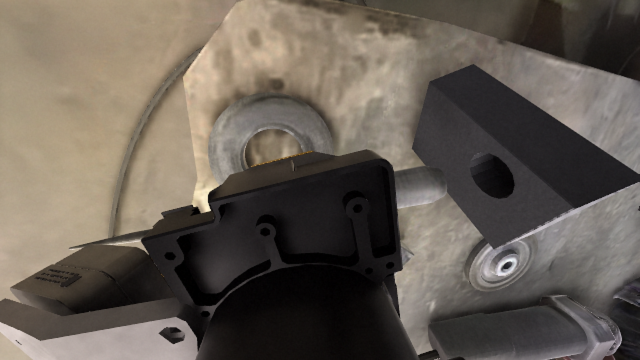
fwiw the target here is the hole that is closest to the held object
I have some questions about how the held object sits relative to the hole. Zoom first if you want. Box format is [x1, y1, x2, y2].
[340, 90, 520, 270]
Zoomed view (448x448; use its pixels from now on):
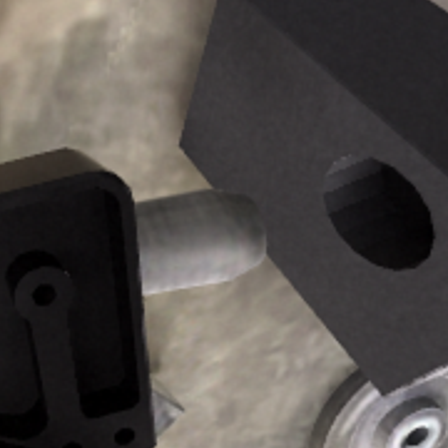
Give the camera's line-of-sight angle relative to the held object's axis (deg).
68°
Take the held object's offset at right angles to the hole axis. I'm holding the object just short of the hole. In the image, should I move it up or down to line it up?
down
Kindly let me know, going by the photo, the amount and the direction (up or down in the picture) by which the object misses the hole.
Up, 7.8 mm
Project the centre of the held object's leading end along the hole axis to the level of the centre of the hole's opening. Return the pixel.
(336, 192)
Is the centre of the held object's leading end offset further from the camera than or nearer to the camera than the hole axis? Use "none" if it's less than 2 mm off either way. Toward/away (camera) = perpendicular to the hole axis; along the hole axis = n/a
Further
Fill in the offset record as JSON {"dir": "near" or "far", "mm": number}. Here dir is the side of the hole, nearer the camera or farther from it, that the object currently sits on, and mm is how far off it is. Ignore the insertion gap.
{"dir": "far", "mm": 7.1}
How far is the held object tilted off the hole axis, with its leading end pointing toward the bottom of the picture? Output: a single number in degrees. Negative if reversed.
13
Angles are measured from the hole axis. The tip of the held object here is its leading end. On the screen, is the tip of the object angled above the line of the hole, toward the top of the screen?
No
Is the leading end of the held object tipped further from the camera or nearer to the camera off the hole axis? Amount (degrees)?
Nearer, 5°
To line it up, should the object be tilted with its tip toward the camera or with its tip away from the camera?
Tilt it 5° with its tip away from the camera.
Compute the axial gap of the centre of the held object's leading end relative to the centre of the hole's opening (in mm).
24.2 mm
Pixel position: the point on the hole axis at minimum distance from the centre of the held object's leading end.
(279, 251)
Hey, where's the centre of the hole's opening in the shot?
(372, 213)
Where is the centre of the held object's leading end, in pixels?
(248, 228)
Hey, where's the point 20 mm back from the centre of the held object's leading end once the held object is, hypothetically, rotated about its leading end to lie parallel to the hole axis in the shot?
(175, 258)
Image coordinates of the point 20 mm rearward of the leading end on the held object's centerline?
(167, 243)
